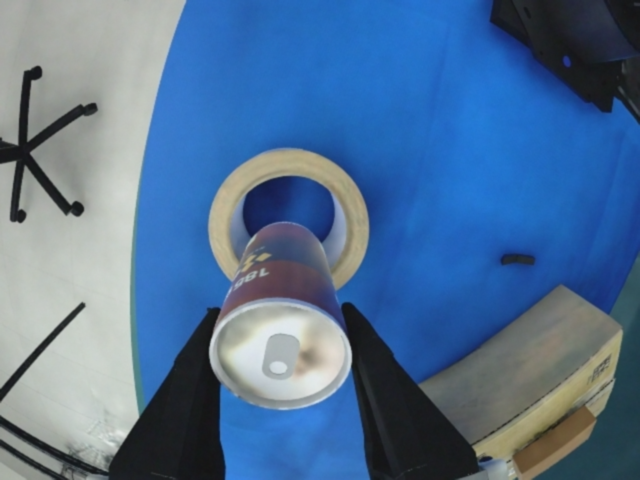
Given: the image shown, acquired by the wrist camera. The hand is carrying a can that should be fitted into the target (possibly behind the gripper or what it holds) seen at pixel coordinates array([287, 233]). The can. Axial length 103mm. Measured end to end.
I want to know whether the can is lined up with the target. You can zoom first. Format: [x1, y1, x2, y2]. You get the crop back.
[150, 60, 470, 380]
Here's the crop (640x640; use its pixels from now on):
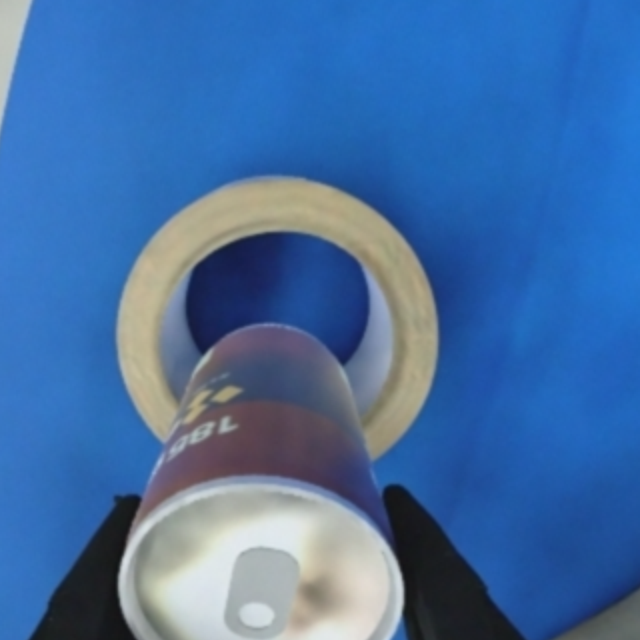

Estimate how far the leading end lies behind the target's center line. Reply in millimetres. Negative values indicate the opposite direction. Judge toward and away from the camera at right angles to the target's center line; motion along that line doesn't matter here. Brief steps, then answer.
Leading end at [270, 397], target at [275, 347]
Gap along the axis ≈ 4.3 mm
Pushed straight in, it lands at [270, 393]
Its miss has a component of 46.2 px away from the viewer
Scale that way ≈ 2.86 px/mm
Offset = 46.2 / 2.86 = 16.2 mm
Answer: 16.2

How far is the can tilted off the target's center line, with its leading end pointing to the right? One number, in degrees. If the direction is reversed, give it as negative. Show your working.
Leading end at [270, 397]
50 mm back along its center line: [266, 469]
If it were straight, that would be at [267, 473]
The difference has a component of 1.4 px to the left
At about 3.96 px/mm, that's 1.4 / 3.96 = 0.4 mm
Its back end leans asin(0.4 / 50) = 0° that way
Answer: 0

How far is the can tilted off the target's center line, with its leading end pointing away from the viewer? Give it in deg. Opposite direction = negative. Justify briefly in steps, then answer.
Leading end at [270, 397]
50 mm back along its center line: [266, 469]
If it were straight, that would be at [267, 473]
The difference has a component of 3.3 px toward the viewer
At about 3.44 px/mm, that's 3.3 / 3.44 = 1.0 mm
Its back end leans asin(1.0 / 50) = 1° that way, so its leading end points away from the viewer
Answer: 1

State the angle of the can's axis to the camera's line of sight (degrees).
21

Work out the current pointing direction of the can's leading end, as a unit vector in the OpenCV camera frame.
[-0.09, -0.30, 0.95]

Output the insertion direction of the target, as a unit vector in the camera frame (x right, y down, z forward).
[-0.09, -0.32, 0.94]
